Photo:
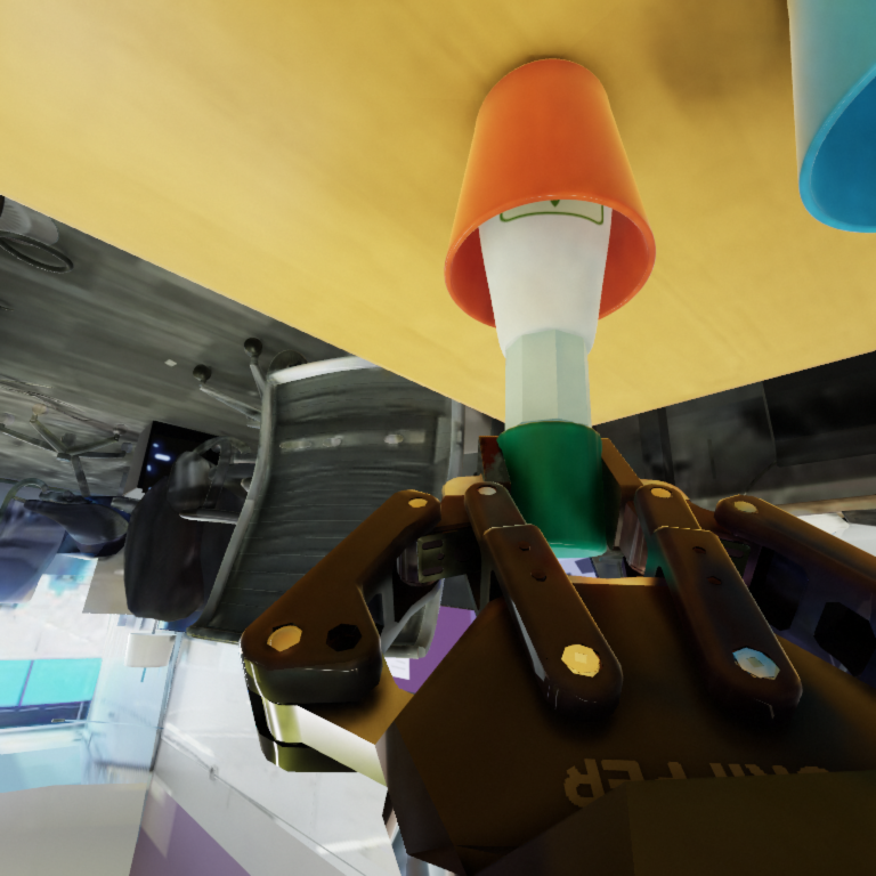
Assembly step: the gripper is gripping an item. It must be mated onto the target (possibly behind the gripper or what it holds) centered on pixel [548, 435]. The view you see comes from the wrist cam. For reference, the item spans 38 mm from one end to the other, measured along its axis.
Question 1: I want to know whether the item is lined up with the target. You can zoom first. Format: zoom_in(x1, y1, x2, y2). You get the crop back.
zoom_in(450, 380, 660, 590)
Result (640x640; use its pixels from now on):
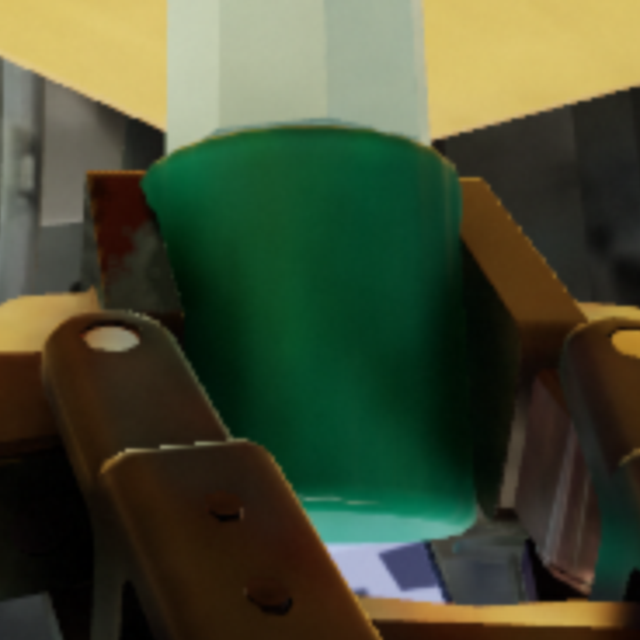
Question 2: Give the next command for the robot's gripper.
It's lined up and straight, so push it straight on.
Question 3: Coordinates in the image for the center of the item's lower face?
(295, 177)
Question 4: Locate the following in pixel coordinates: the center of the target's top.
(298, 168)
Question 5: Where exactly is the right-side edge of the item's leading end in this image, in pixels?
(458, 172)
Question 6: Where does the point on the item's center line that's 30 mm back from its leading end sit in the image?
(304, 448)
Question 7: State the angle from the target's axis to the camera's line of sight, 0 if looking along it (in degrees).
69 deg
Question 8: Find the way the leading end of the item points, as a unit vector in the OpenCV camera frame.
[0.05, -0.94, 0.34]
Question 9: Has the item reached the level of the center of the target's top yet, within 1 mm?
Yes
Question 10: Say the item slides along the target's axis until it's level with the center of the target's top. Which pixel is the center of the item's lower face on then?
(295, 170)
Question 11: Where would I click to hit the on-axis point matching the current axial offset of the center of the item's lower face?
(298, 175)
